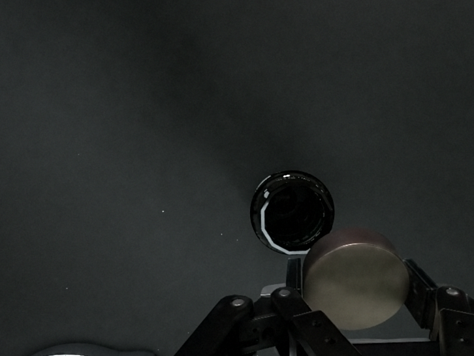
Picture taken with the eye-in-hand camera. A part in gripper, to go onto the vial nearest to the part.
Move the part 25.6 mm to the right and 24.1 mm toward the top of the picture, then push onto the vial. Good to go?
Not yet. That move goes the wrong way. Tilt the part's rear end 7° to the right and 16° toward the top of the picture, pivoting on its leading end. Move the part 25.6 mm to the left and 24.1 mm toward the top of the picture. Then slide it straight on.
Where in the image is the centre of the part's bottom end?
(350, 270)
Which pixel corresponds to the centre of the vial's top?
(297, 219)
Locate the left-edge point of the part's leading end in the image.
(302, 269)
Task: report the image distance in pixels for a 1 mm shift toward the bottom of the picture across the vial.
1.5
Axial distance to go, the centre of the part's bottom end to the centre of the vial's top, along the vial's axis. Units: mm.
Can't tell exactly from nearly end-on: about 32 to 52 mm. A look from the side would settle it.
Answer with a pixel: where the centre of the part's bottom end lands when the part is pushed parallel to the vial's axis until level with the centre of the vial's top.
(335, 253)
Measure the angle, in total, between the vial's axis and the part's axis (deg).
17°
